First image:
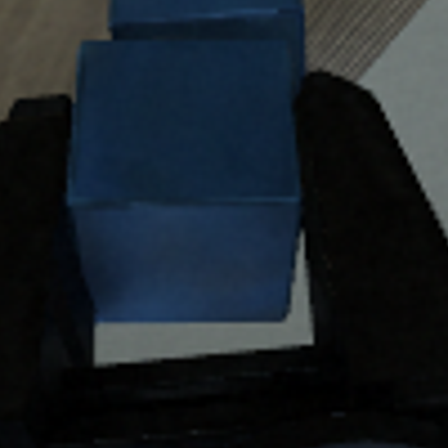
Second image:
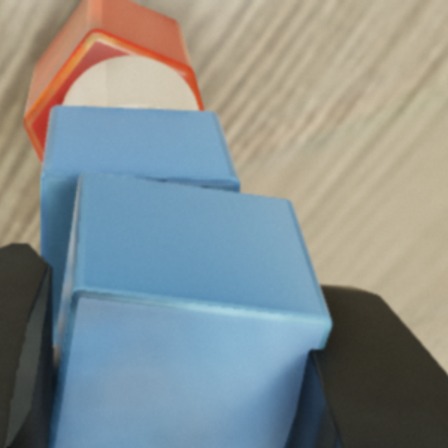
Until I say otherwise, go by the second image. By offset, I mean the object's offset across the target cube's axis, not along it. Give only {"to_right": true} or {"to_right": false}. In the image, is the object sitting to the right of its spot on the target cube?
{"to_right": true}

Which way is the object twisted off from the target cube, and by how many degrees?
Clockwise, 6°

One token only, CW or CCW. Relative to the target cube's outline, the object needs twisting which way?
CCW

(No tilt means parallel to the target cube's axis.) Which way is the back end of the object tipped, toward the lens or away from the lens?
Away from the lens

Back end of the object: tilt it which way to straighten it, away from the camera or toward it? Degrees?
Toward the camera, 4°

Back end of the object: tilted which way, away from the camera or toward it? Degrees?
Away from the camera, 4°

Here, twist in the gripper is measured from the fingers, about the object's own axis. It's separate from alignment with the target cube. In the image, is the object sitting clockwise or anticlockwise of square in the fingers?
clockwise
